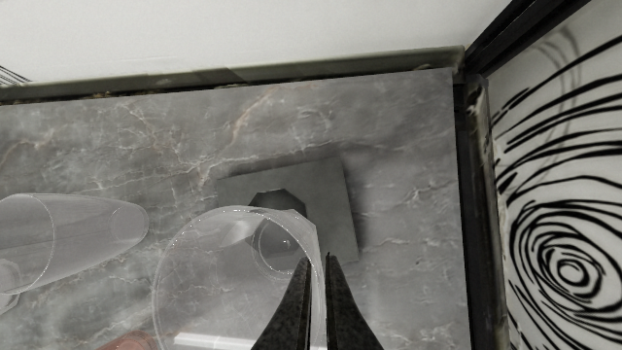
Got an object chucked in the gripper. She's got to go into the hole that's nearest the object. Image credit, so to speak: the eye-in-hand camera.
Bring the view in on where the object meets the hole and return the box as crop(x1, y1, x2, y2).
crop(150, 150, 350, 350)
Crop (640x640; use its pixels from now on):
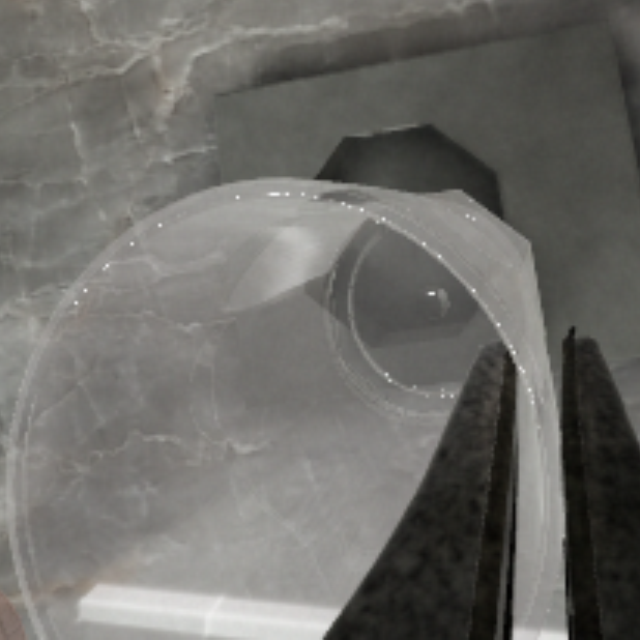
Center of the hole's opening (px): (400, 233)
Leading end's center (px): (434, 301)
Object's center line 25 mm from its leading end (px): (409, 328)
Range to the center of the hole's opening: 18.5 cm
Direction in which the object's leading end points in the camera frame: [0.12, 0.10, 0.99]
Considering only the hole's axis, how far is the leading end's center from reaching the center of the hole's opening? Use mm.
Hard to tell at this size: probably 0 to 18 mm. A closer look would settle it.
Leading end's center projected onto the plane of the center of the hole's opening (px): (435, 300)
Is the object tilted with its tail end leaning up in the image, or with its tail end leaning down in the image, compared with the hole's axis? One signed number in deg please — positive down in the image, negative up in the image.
0
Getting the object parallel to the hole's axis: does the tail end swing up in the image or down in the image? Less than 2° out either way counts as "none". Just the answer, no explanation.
none
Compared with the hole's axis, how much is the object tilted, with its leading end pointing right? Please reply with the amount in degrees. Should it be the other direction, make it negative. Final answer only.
0
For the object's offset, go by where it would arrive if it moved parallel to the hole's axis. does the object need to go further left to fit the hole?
yes
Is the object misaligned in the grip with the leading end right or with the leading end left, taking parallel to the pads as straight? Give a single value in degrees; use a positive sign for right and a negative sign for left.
5
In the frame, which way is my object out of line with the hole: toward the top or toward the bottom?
bottom
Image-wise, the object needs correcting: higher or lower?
Higher
